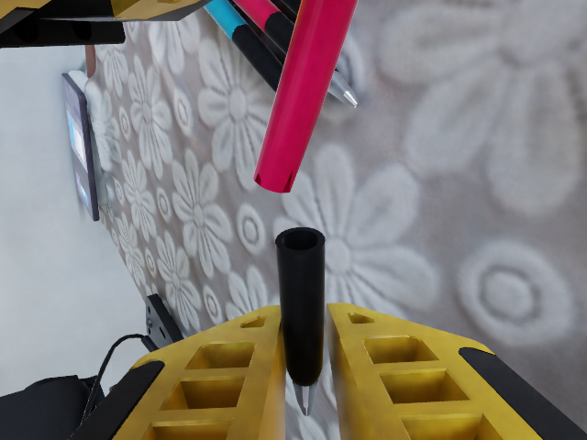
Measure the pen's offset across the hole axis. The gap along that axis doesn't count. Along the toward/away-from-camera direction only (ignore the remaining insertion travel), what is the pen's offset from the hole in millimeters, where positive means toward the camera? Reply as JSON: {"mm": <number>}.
{"mm": 2.6}
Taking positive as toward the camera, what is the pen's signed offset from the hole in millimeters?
+2.6 mm
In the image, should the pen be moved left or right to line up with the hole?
Right
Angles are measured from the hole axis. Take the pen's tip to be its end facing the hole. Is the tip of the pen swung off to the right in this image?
No.
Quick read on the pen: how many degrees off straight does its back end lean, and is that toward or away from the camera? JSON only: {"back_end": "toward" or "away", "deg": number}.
{"back_end": "toward", "deg": 3}
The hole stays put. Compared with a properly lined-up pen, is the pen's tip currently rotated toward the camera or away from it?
The tip is rotated 3° away from the camera.
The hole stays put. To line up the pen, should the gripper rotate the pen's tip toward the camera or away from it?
Rotate the tip 3° toward the camera.
